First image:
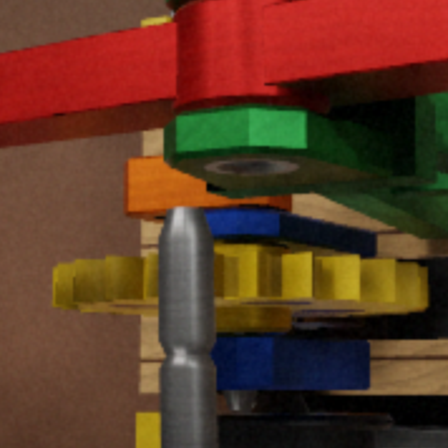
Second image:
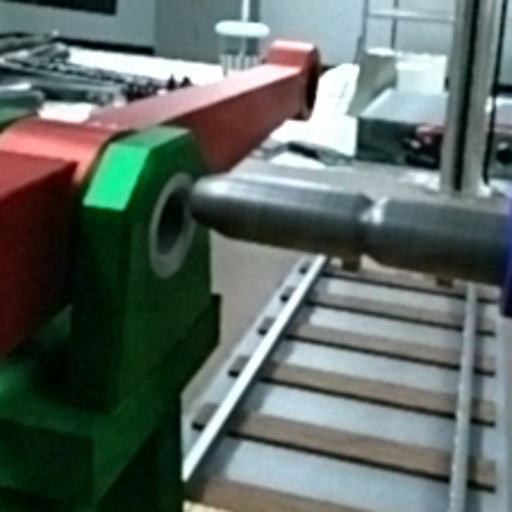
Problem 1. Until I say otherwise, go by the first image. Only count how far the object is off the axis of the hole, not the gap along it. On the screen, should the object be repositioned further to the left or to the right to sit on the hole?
It should be repositioned further to the right.
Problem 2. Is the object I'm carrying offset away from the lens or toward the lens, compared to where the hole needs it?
It's offset toward the lens.
